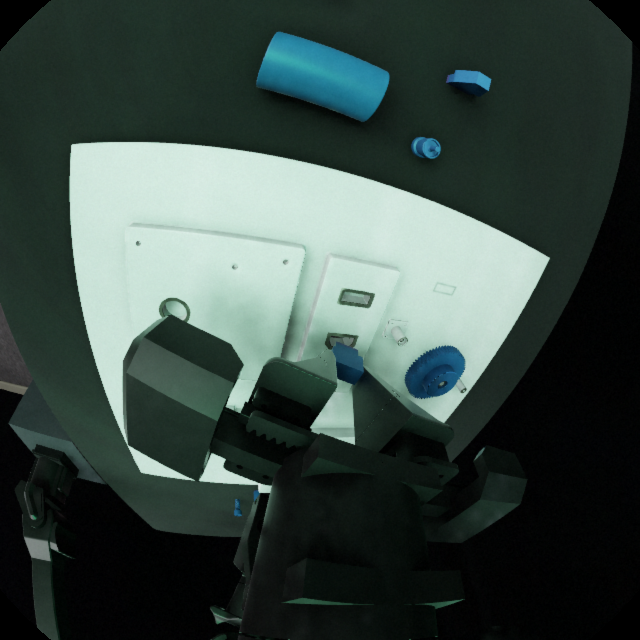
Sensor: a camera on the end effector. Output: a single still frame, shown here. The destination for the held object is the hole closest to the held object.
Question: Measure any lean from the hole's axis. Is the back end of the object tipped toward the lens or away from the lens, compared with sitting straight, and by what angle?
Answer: Toward the lens, 12.9°

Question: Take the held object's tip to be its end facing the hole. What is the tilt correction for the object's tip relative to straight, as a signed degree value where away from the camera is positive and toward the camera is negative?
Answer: -12.9°

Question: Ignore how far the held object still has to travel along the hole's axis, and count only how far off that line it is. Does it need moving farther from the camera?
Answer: Yes.

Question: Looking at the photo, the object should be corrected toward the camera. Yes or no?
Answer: No

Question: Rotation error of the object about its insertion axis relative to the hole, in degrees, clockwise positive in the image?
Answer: +6.0

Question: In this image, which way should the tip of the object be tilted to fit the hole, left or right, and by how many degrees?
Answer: Left, 11.1 degrees

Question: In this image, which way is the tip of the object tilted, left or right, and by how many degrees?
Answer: Right, 11.1 degrees

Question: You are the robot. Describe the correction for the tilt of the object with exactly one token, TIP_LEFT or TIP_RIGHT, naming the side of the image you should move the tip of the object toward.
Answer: TIP_LEFT
